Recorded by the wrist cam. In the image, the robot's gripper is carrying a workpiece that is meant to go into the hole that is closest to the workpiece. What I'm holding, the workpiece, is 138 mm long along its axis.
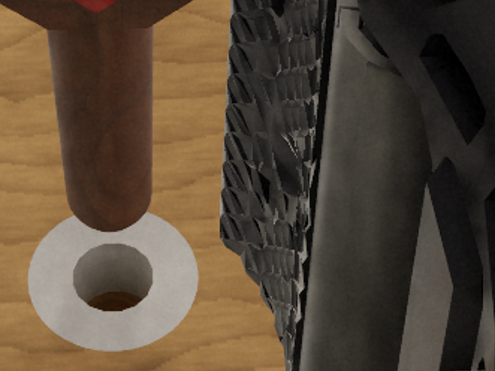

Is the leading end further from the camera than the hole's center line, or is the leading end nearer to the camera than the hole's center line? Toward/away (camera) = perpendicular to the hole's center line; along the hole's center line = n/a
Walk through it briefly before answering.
Leading end at [109, 201], hole at [112, 277]
Gap along the axis ≈ 22.9 mm
Pushed straight in, it lands at [116, 294]
Its miss has a component of 17.4 px nearer to the camera
Scale that way ≈ 6.06 px/mm
Offset = 17.4 / 6.06 = 2.9 mm
=> Nearer
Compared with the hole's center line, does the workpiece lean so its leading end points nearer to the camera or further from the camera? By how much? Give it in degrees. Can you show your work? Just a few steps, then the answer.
If it were straight, the workpiece would be seen about 35° from end-on
It's seen about 19° from end-on
Its top leans 35 - 19 = 16° nearer to the camera, so its leading end points further from the camera
=> Further, 16°
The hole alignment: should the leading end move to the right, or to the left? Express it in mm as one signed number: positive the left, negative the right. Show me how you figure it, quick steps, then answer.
Leading end at [109, 201], hole at [112, 277]
Gap along the axis ≈ 22.9 mm
Pushed straight in, it lands at [116, 294]
Its miss has a component of 2.3 px to the right
Scale that way ≈ 7.13 px/mm
Offset = 2.3 / 7.13 = 0.3 mm
=> 0.3
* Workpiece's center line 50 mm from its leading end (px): [100, 42]
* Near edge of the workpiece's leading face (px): [112, 235]
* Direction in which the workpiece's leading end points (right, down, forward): [0.06, 0.37, 0.93]
